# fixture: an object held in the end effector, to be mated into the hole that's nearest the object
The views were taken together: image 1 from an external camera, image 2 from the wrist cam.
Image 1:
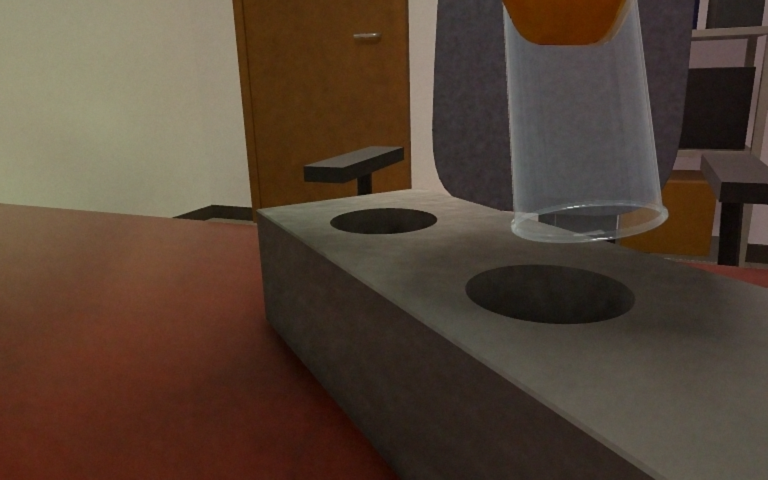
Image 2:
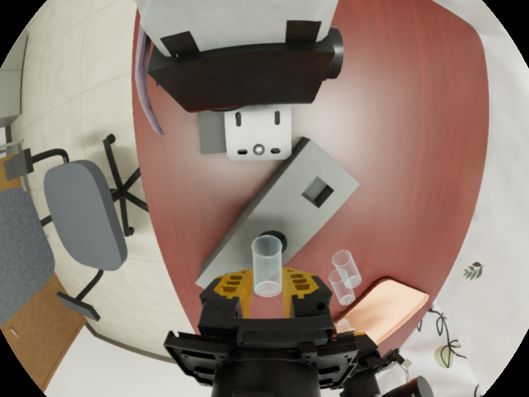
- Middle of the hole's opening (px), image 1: [547, 290]
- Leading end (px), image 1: [586, 222]
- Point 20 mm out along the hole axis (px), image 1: [551, 200]
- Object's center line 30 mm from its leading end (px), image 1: [573, 79]
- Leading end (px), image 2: [266, 246]
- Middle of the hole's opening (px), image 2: [271, 244]
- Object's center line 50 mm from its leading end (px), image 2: [267, 284]
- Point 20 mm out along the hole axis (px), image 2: [272, 254]
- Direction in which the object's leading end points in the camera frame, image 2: [-0.01, -0.49, 0.87]
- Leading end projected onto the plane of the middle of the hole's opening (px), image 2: [266, 239]
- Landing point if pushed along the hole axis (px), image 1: [581, 285]

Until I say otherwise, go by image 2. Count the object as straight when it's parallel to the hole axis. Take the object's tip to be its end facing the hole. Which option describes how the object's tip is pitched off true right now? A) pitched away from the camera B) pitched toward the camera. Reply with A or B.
B

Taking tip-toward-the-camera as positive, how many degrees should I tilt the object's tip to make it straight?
-8 degrees

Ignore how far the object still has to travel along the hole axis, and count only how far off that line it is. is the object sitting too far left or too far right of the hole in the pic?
too far left

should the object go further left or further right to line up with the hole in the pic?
further right

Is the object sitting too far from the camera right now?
No

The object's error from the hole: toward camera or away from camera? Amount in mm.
Toward camera, 6.7 mm.

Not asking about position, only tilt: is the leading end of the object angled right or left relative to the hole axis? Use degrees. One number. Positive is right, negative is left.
-1
